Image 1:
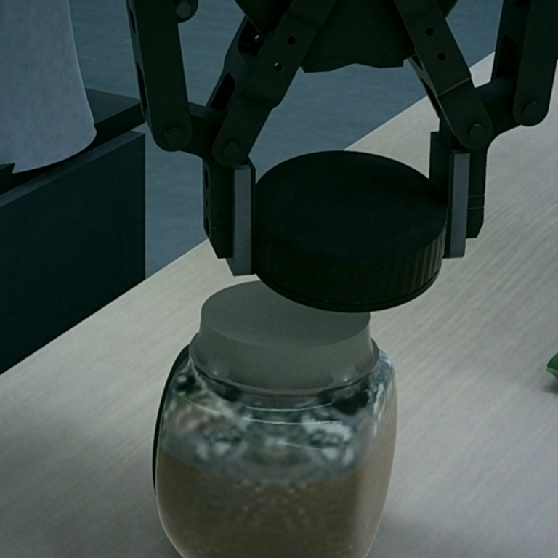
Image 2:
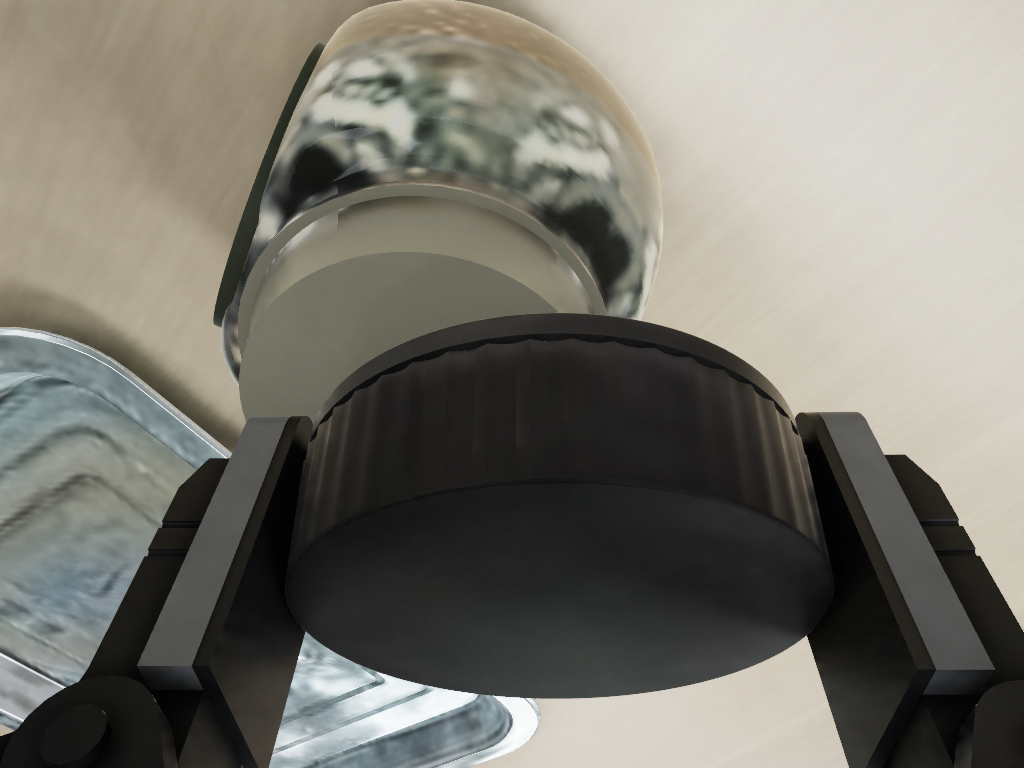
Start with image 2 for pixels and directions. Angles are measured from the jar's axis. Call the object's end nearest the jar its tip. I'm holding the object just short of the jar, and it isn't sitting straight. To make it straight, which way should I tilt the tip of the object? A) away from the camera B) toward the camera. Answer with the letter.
A
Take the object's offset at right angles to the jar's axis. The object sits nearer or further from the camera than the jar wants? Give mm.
Nearer, 4.9 mm.
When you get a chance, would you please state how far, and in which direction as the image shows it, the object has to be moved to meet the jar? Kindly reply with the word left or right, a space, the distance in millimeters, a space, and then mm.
left 19.2 mm
